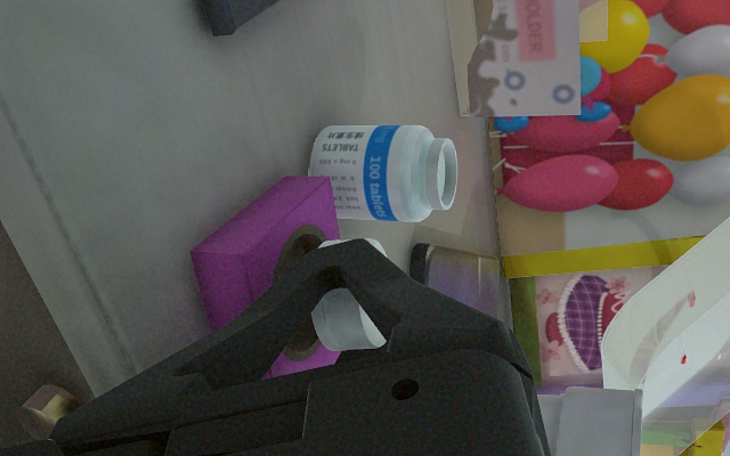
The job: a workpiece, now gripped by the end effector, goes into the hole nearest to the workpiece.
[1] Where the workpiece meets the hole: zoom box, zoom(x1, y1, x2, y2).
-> zoom(190, 190, 420, 420)
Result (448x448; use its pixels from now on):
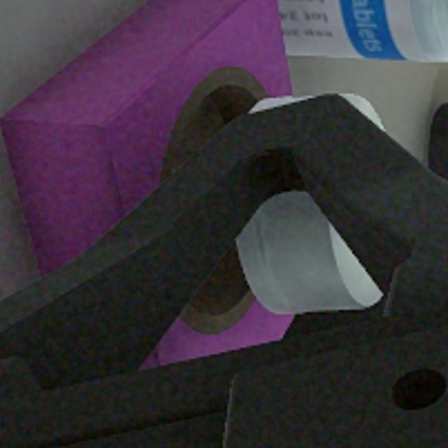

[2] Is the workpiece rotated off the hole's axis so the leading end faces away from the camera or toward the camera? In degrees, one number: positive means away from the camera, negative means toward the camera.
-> -2

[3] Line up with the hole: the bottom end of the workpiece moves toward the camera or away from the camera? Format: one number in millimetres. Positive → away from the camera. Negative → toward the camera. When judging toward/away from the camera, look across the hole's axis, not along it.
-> 2

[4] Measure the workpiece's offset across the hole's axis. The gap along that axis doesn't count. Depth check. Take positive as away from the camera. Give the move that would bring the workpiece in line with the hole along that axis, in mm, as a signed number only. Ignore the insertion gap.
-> +2

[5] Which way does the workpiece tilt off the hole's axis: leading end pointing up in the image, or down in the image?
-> down

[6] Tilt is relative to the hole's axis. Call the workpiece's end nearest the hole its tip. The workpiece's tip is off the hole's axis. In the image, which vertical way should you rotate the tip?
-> Up
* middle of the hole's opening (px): [226, 199]
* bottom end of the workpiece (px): [277, 205]
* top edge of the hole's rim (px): [237, 85]
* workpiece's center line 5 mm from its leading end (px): [313, 202]
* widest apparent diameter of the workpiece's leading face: 215 px
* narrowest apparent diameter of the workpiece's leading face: 85 px
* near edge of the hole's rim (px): [168, 194]
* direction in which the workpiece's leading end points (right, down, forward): [-0.94, 0.09, 0.34]
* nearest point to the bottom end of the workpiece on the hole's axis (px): [284, 204]
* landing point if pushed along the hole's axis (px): [218, 199]
